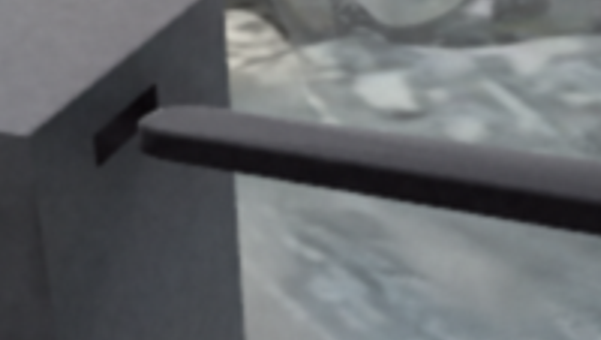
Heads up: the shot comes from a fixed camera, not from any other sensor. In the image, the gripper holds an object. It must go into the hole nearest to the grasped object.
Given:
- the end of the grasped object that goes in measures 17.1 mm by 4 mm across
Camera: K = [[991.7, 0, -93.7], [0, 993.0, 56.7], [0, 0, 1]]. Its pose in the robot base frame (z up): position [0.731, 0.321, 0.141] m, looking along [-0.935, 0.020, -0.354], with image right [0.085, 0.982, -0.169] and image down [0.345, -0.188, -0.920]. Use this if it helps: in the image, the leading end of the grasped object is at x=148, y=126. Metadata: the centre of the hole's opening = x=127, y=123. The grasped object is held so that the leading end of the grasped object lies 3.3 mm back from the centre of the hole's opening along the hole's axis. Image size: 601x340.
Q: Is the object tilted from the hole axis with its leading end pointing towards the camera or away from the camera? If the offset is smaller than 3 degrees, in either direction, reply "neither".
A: Towards
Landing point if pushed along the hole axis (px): x=126, y=122

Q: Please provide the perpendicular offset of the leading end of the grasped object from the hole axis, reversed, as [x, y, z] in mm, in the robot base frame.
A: [-0.1, 0.1, -0.3]
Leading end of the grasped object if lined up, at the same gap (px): x=148, y=127

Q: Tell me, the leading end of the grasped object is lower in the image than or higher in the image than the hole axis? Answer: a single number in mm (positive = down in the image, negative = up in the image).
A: -0.2

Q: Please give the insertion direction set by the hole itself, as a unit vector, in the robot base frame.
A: [-0.71, -0.71, 0.00]
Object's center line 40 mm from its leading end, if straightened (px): x=477, y=182
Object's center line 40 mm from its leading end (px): x=482, y=178

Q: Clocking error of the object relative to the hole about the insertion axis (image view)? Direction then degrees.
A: CW 14 deg

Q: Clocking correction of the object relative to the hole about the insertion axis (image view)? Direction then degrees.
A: CCW 14 deg
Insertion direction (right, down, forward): [-0.76, -0.11, 0.65]
